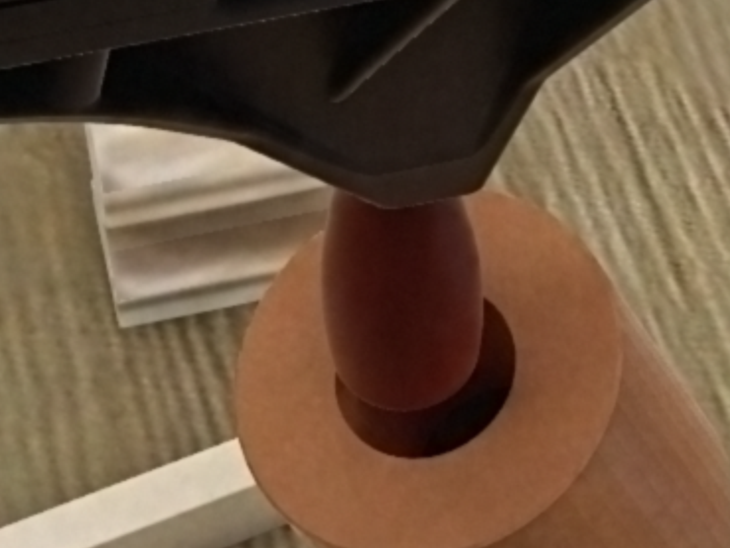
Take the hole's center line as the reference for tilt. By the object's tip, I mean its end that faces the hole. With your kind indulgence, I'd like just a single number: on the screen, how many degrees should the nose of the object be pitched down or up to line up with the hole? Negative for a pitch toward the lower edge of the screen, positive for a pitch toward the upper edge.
+5.9°
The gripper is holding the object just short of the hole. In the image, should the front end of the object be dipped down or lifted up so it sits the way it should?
up
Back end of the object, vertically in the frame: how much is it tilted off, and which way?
5.9°, up
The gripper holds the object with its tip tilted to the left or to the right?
The tip is tilted to the left.
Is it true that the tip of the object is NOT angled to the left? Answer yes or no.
no
